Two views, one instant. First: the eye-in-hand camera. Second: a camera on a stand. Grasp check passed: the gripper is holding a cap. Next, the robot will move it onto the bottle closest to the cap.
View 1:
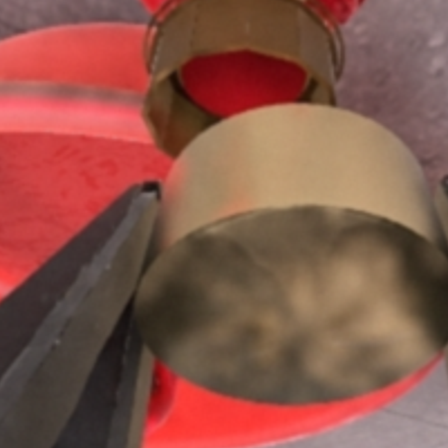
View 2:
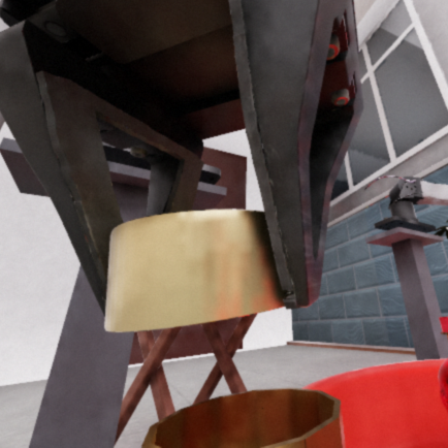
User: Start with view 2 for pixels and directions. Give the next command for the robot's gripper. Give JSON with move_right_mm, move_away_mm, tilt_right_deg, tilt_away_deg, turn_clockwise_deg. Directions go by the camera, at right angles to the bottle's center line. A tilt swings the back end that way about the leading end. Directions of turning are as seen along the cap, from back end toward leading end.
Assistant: {"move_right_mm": 9.1, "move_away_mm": -5.3, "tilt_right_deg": 4, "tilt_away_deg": 7, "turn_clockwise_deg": 0}
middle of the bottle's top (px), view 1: [242, 120]
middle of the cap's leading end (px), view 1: [295, 207]
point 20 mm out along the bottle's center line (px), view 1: [237, 200]
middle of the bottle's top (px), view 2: [249, 411]
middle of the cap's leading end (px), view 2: [215, 310]
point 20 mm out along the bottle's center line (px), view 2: [250, 315]
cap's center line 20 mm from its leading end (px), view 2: [214, 237]
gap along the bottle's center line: 22.0 mm
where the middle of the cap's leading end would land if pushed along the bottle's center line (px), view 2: [208, 412]
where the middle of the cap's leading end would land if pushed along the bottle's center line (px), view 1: [292, 118]
